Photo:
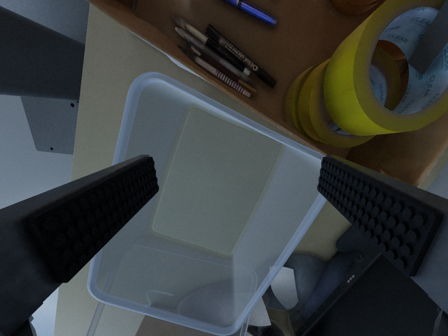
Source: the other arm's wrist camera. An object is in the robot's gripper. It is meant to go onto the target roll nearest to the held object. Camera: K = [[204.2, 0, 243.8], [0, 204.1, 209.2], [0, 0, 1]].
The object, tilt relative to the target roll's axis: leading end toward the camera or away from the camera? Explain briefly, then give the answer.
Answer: If it were straight, the object would be seen about 30° from end-on
It's seen about 35° from end-on
Its back end leans 35 - 30 = 5° away from the camera, so its leading end points toward the camera
Answer: Toward

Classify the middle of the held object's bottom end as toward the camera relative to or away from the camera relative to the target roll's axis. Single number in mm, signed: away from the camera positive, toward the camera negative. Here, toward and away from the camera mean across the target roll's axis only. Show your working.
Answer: Leading end at [370, 84], target roll at [354, 100]
Gap along the axis ≈ 18.5 mm
Pushed straight on, it lands at [362, 86]
Its miss has a component of 6.9 px away from the camera
Scale that way ≈ 0.79 px/mm
Offset = 6.9 / 0.79 = 8.7 mm
Answer: 8.7

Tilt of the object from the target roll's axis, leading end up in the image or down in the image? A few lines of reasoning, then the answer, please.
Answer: Leading end at [370, 84]
50 mm back along its center line: [405, 68]
If it were straight, that would be at [400, 77]
The difference has a component of 8.9 px up in the image
At about 1.22 px/mm, that's 8.9 / 1.22 = 7.3 mm
Its back end leans asin(7.3 / 50) = 8° that way, so its leading end points down in the image
Answer: Down

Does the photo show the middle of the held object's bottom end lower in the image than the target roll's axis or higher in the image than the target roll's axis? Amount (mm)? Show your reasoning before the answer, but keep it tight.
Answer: Leading end at [370, 84], target roll at [354, 100]
Gap along the axis ≈ 18.5 mm
Pushed straight on, it lands at [362, 86]
Its miss has a component of 13.8 px up in the image
Scale that way ≈ 0.87 px/mm
Offset = 13.8 / 0.87 = 15.9 mm
Answer: Higher, 15.9 mm
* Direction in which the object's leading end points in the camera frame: [-0.08, -0.28, 0.96]
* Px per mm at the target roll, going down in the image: 0.9
